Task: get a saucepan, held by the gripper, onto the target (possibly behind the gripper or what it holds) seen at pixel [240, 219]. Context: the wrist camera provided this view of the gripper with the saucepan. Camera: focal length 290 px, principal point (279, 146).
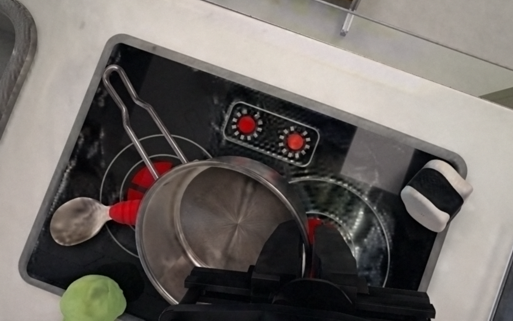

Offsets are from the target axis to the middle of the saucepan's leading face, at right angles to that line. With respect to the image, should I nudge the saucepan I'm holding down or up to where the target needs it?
down

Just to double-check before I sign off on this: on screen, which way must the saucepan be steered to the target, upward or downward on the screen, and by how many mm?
Downward, 2.5 mm

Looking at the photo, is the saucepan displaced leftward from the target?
No

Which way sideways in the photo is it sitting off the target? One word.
right

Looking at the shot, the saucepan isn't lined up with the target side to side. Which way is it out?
Right

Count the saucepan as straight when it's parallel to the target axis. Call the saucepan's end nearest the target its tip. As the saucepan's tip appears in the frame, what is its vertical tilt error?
Tip tilted up

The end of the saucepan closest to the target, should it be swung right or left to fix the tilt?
It should be swung left.
